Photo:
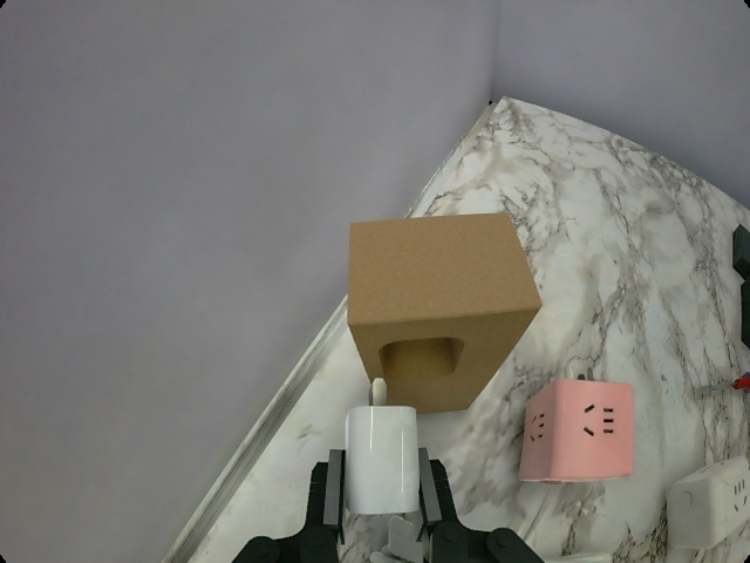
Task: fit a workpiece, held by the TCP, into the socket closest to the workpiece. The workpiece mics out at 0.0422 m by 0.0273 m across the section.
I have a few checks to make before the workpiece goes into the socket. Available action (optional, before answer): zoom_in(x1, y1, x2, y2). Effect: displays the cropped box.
zoom_in(290, 240, 570, 520)
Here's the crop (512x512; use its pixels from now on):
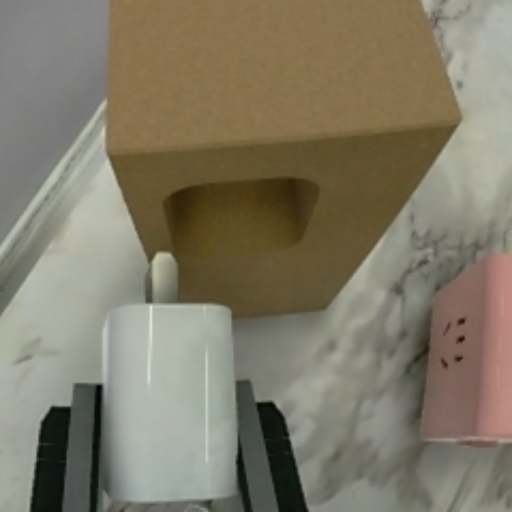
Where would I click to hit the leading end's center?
(160, 260)
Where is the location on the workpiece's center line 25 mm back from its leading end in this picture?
(162, 358)
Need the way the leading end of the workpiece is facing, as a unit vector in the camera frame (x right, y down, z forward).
[-0.02, -0.82, 0.58]
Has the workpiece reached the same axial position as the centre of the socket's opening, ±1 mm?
yes
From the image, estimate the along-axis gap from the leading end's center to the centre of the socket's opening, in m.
0.0003
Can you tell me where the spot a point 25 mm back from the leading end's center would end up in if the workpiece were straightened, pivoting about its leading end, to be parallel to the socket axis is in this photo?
(163, 358)
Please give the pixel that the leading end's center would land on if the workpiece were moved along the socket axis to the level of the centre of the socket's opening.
(160, 259)
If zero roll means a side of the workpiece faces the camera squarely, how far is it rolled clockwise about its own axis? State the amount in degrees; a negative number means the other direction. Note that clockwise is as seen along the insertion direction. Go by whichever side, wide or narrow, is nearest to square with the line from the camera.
8
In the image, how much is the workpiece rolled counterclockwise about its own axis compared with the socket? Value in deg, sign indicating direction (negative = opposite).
-13
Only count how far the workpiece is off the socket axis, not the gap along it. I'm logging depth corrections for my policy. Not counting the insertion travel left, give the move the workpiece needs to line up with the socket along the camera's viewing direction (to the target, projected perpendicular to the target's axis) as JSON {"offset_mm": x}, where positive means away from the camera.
{"offset_mm": -22.0}
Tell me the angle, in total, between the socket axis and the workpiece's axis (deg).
0
